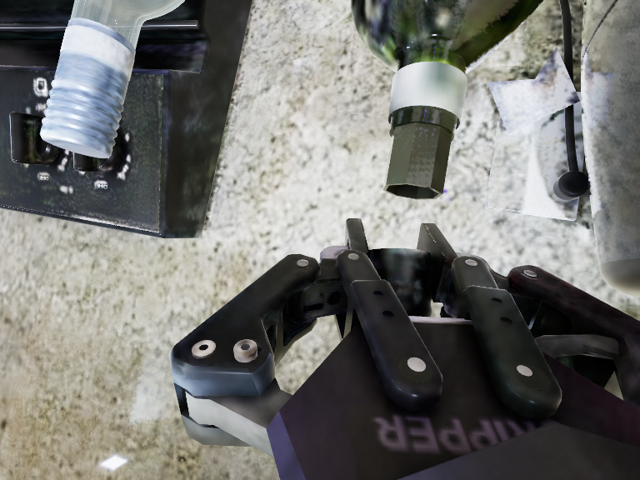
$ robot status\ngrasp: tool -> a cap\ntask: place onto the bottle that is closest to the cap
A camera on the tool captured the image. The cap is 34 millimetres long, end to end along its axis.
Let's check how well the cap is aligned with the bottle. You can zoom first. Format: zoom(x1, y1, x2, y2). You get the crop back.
zoom(320, 130, 500, 310)
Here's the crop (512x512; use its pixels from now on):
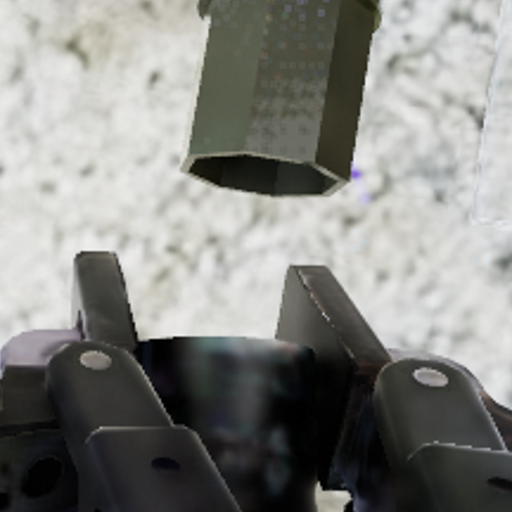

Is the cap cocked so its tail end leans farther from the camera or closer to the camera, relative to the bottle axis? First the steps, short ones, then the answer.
If it were straight, the cap would be seen about 85° from end-on
It's seen about 80° from end-on
Its tail end leans 85 - 80 = 5° closer to the camera, so its leading end points farther from the camera
Final answer: closer

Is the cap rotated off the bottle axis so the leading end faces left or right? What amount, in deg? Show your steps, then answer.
Leading end at (212, 353)
10 mm back along its center line: (213, 416)
If it were straight, that would be at (202, 416)
The difference has a component of 10.6 px right
At about 6.54 px/mm, that's 10.6 / 6.54 = 1.6 mm
Its tail end leans asin(1.6 / 10) = 9° that way, so its leading end points left
Final answer: left, 9°

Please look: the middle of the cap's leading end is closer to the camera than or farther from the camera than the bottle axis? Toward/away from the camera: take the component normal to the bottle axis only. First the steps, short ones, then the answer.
Leading end at (212, 353), bottle at (261, 176)
Gap along the axis ≈ 27.1 mm
Pushed straight on, it lands at (240, 187)
Its miss has a component of 13.2 px farther from the camera
Scale that way ≈ 1.62 px/mm
Offset = 13.2 / 1.62 = 8.1 mm
Final answer: farther
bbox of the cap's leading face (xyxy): [114, 335, 314, 368]
